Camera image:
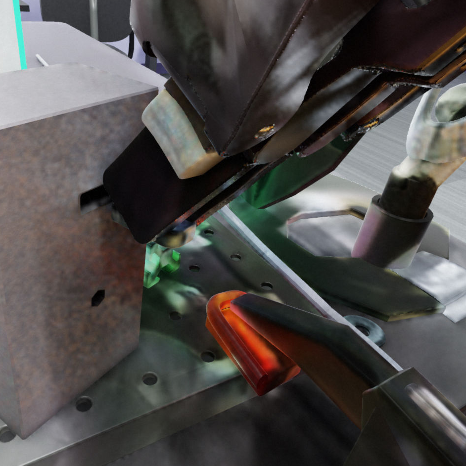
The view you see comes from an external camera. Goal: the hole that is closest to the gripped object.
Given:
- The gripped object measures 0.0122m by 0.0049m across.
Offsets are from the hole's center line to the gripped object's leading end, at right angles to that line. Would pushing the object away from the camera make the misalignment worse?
Yes
